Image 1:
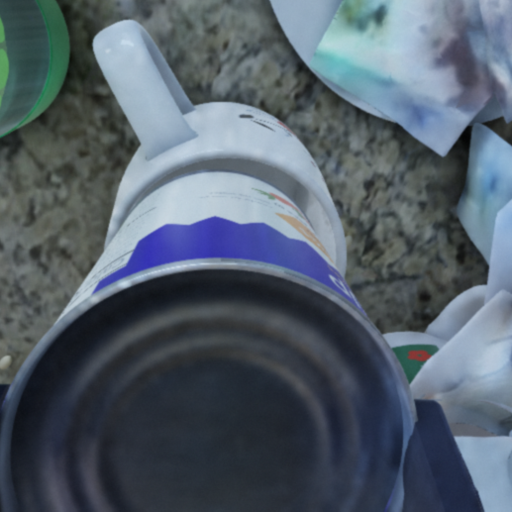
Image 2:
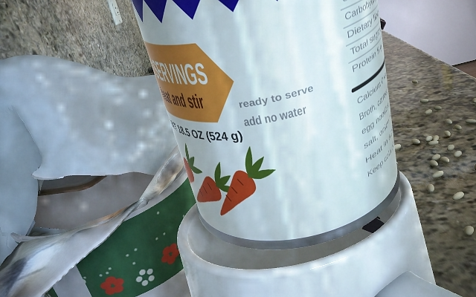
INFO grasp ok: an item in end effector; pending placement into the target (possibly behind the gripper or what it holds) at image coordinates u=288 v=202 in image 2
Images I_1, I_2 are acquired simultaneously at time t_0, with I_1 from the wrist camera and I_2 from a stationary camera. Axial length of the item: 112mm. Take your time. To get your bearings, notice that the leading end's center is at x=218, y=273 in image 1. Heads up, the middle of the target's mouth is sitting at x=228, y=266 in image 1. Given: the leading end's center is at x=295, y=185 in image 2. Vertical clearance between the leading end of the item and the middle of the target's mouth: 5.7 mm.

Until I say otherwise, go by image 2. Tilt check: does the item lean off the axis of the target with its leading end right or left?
Left
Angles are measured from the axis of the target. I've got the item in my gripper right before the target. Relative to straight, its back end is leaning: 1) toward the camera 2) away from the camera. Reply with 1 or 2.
1
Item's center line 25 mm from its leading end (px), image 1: x=217, y=297
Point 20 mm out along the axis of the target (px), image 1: x=230, y=290
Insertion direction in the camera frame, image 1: [-0.16, -0.28, 0.95]
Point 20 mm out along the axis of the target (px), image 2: x=275, y=154
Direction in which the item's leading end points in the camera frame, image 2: [0.23, 0.88, 0.42]
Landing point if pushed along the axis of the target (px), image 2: x=298, y=199
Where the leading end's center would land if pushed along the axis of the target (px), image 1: x=218, y=266
